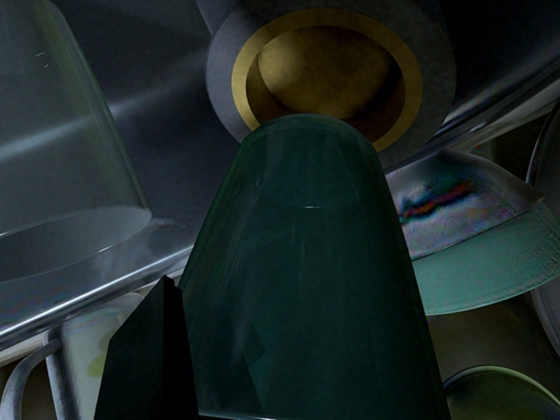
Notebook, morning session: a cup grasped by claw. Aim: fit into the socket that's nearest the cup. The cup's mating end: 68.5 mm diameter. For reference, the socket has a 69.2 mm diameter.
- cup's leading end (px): (307, 157)
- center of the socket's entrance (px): (322, 99)
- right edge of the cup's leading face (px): (372, 164)
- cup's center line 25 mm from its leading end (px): (303, 207)
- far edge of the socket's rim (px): (313, 152)
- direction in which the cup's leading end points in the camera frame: [0.11, -0.78, 0.61]
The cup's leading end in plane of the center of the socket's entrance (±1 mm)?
no
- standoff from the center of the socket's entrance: 20 mm
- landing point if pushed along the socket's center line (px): (312, 127)
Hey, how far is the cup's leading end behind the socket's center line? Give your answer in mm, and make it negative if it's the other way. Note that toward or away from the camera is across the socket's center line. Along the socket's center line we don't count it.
+17
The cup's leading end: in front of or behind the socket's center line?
behind
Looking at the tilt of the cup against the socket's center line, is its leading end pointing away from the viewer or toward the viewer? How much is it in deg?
toward, 4°
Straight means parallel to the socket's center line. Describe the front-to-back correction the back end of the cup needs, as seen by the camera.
Leaning toward the camera
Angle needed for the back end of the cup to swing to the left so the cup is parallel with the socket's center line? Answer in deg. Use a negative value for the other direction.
+4
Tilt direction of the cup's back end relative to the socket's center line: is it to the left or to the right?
right
